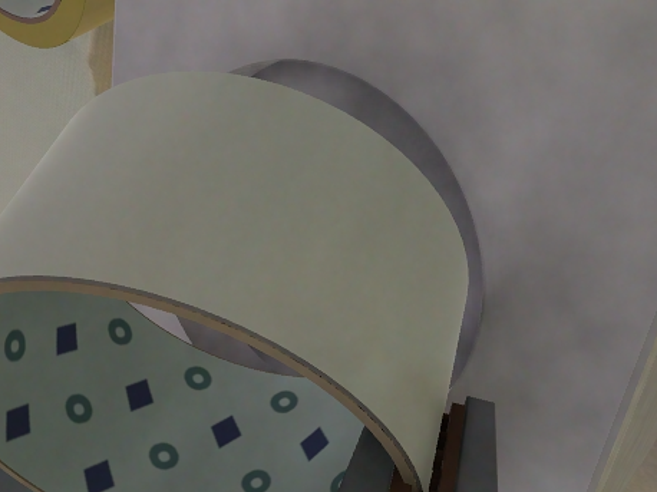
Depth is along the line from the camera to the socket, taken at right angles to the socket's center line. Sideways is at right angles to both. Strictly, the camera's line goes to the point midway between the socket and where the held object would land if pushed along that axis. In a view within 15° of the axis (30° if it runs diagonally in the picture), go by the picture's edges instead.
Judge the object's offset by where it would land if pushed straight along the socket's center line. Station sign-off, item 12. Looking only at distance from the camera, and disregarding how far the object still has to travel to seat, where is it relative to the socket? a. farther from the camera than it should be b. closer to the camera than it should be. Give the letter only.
b
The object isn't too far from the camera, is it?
No, it isn't.
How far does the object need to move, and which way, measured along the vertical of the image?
5 mm toward the bottom
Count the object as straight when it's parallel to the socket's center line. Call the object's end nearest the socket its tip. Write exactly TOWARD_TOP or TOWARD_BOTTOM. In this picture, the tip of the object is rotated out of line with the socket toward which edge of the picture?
TOWARD_TOP
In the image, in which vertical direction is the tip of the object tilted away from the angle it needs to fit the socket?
Up
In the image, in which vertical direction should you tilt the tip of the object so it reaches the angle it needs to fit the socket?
Down
